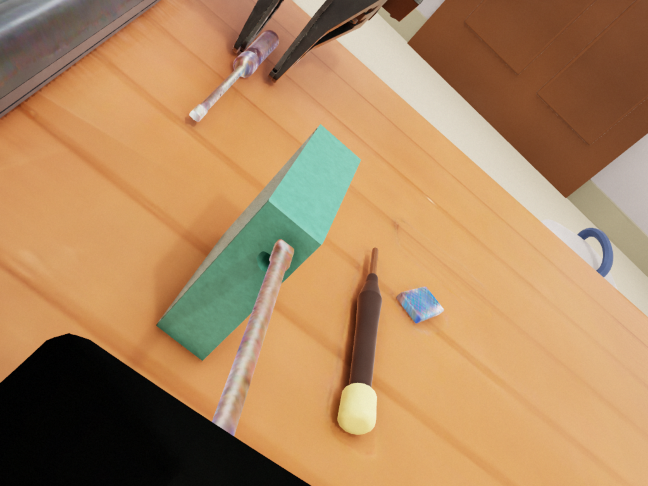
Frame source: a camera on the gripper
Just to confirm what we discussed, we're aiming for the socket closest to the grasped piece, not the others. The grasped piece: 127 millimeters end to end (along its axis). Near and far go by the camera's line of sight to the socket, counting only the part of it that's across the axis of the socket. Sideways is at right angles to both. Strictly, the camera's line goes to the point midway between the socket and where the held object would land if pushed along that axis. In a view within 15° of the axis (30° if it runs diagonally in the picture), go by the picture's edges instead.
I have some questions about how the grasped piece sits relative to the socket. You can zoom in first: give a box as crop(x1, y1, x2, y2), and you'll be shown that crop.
crop(210, 170, 360, 320)
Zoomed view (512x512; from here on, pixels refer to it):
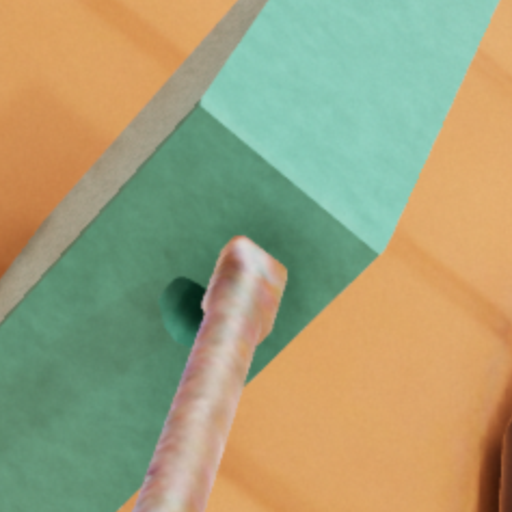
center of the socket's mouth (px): (196, 318)
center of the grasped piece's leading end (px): (255, 260)
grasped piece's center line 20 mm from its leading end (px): (212, 387)
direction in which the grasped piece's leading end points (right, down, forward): [0.09, -0.42, 0.90]
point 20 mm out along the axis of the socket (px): (113, 464)
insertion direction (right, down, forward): [0.22, -0.49, 0.84]
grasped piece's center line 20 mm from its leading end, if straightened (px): (173, 407)

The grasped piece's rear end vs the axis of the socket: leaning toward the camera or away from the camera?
toward

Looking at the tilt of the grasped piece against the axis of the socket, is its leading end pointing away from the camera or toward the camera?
away

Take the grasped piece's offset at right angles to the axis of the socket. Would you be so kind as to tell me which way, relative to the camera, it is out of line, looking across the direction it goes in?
Toward the camera

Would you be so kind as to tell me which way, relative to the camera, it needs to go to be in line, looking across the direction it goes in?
Away from the camera

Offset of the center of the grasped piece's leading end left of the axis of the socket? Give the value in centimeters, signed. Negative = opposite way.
-0.17
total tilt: 10°
